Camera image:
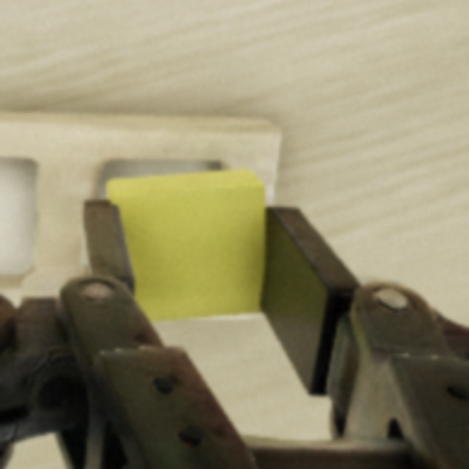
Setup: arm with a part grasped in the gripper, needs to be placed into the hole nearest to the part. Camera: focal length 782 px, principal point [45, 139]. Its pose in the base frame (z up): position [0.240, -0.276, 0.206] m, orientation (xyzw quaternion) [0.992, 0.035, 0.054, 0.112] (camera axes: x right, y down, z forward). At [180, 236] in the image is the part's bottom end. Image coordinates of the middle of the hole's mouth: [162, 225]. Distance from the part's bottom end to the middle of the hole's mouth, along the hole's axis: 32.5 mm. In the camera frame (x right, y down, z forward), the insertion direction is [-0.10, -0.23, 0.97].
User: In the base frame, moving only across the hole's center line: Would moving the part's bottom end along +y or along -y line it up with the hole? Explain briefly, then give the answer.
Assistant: Move right ≈ 4.4 mm, along [1.00, 0.08, 0.00]
Move toward the bottom of the picture ≈ 9.0 mm, along [0.08, -1.00, 0.00]
y: 4.4 × 0.08 + 9.0 × -1.0 = -8.6 mm
So: -y

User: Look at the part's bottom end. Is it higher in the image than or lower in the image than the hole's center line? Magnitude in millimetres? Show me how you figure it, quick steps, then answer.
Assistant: Leading end at [180, 236], hole at [162, 225]
Gap along the axis ≈ 32.5 mm
Pushed straight in, it lands at [147, 193]
Its miss has a component of 32.6 px toward the top of the picture
Scale that way ≈ 3.63 px/mm
Offset = 32.6 / 3.63 = 9.0 mm
So: higher, 9.0 mm

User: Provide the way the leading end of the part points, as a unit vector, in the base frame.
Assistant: [0.07, 0.03, -1.00]

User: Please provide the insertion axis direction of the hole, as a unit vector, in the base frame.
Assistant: [0.00, 0.00, -1.00]

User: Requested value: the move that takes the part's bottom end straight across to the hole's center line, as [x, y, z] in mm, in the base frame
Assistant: [5.1, -8.6, 0.0]

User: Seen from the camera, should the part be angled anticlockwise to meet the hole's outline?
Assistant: No

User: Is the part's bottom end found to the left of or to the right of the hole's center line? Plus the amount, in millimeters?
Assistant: left, 4.4 mm

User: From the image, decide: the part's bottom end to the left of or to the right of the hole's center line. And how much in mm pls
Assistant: left, 4.4 mm
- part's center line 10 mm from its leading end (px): [189, 254]
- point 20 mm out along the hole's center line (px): [183, 253]
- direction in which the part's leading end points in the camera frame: [-0.03, -0.25, 0.97]
